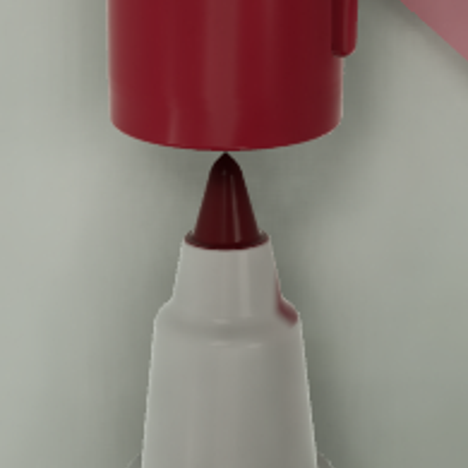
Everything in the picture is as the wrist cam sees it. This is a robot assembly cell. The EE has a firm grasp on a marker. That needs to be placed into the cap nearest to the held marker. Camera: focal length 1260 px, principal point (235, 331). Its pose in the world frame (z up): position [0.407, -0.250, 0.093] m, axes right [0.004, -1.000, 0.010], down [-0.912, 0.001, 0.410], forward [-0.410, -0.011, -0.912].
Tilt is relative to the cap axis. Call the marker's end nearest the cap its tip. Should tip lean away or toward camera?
toward
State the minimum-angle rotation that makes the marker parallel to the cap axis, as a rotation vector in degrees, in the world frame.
[0, -2, -1]
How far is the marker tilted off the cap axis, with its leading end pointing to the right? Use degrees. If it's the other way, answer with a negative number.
-1
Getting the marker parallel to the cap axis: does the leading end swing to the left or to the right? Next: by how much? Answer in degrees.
Right, 1°
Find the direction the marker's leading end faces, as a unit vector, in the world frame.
[1.00, 0.01, -0.04]
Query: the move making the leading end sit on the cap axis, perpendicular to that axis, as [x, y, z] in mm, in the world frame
[0.0, 0.0, 0.0]
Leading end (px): (225, 150)
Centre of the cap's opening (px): (225, 119)
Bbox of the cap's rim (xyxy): [123, 94, 326, 148]
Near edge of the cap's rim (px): (225, 148)
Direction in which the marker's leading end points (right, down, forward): [-0.01, -0.93, -0.38]
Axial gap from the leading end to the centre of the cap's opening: 2 mm
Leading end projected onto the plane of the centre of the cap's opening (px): (225, 119)
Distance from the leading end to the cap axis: 0 mm
